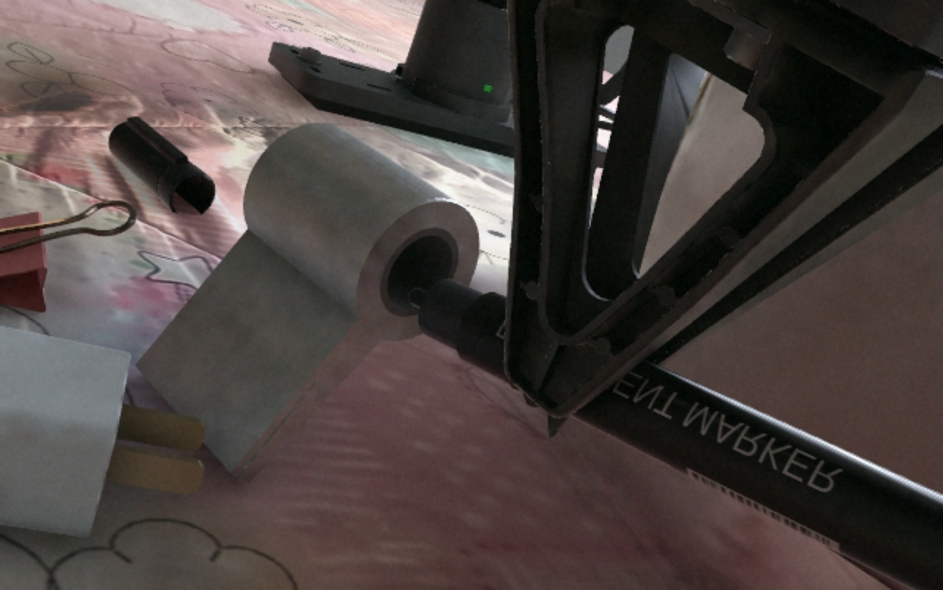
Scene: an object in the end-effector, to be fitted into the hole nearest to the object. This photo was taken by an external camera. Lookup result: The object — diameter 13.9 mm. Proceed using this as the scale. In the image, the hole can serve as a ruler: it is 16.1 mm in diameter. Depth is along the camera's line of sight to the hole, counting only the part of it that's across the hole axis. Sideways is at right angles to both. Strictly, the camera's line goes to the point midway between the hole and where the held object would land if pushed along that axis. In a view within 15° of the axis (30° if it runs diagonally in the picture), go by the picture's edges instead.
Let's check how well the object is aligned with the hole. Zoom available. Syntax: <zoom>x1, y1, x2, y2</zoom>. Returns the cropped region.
<zoom>330, 190, 570, 430</zoom>
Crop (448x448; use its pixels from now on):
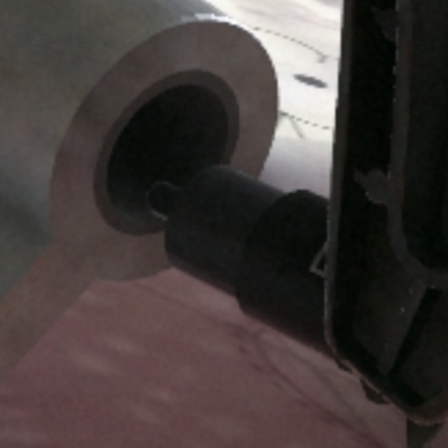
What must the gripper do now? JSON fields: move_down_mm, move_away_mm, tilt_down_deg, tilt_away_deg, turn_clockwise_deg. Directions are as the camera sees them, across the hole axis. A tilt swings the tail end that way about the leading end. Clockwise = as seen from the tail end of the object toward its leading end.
{"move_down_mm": -4.4, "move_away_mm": 1.2, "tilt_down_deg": 9, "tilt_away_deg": -2, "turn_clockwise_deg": 0}
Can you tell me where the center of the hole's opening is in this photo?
(168, 154)
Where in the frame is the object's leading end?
(150, 193)
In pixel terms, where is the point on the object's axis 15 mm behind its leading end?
(259, 245)
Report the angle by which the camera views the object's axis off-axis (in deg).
52°
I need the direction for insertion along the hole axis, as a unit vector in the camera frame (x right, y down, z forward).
[-0.65, -0.46, 0.61]
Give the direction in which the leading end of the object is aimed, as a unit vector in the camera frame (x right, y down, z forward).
[-0.75, -0.34, 0.57]
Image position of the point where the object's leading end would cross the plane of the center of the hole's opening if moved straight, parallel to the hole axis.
(137, 183)
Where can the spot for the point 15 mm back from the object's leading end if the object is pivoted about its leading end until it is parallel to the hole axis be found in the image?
(244, 263)
